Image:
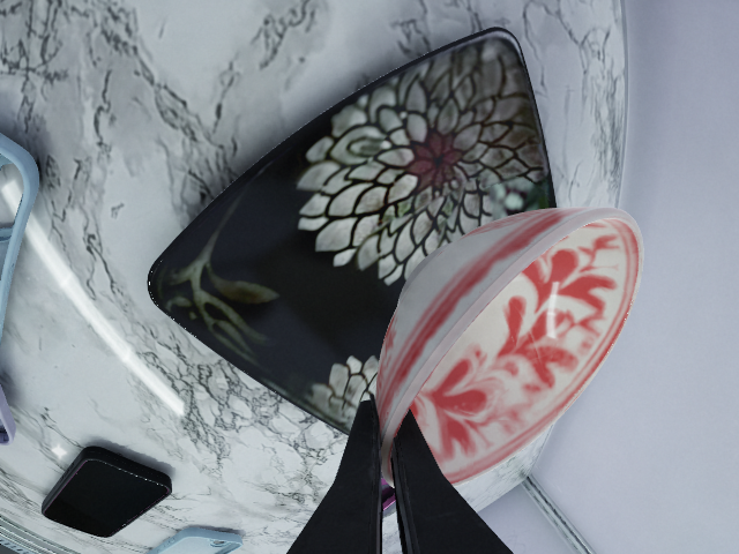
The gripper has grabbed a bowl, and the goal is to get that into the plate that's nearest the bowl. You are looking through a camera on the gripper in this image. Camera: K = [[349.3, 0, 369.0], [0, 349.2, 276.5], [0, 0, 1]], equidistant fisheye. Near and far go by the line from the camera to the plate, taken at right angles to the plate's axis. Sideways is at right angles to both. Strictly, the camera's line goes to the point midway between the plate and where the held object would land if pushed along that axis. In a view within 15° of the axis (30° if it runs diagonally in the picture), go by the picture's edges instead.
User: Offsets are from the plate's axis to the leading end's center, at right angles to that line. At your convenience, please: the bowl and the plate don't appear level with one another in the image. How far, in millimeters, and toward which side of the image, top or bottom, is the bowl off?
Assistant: Toward the top, 2 mm

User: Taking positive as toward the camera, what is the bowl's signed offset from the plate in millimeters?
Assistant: +15 mm

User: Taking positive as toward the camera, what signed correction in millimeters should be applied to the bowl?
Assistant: -15 mm
